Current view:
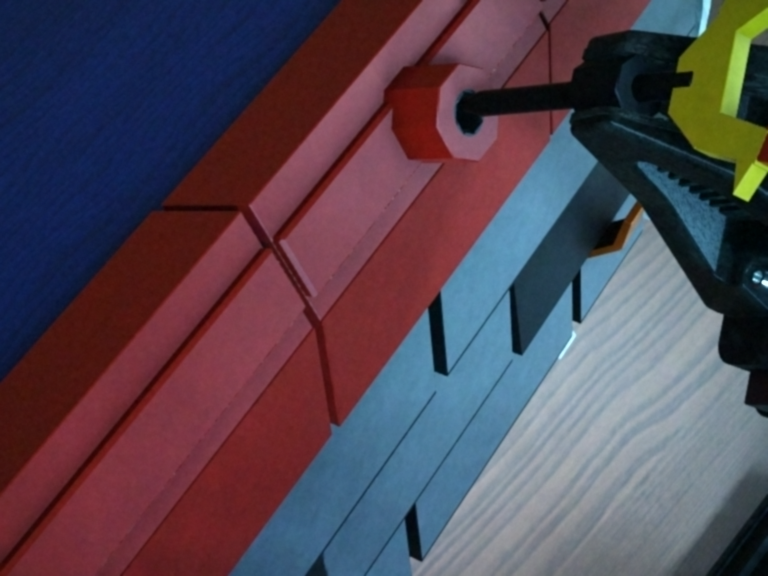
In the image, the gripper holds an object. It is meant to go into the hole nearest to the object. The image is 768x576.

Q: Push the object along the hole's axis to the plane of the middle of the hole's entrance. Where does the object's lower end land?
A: (457, 105)
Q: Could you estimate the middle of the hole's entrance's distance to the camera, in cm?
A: 44.7 cm
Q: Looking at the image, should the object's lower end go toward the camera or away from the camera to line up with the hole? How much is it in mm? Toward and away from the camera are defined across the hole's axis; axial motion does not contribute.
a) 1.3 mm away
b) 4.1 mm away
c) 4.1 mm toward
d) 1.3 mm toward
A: b
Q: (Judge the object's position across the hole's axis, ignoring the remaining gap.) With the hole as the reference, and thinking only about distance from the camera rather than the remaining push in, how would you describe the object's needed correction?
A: Further from the camera
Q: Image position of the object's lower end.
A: (465, 105)
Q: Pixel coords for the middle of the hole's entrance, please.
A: (469, 113)
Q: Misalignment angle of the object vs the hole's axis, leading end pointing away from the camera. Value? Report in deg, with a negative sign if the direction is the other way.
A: +8
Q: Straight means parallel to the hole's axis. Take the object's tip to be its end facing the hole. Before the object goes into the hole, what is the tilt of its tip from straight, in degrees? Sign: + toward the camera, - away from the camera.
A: -8°
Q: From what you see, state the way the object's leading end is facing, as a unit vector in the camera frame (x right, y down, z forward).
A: [-0.64, -0.01, 0.77]
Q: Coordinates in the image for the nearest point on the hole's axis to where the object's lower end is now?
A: (476, 112)
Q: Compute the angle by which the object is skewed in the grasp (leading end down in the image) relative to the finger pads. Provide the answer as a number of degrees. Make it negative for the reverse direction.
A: 0
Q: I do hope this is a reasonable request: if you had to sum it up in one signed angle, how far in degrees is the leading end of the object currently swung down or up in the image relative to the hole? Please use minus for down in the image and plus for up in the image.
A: -2°
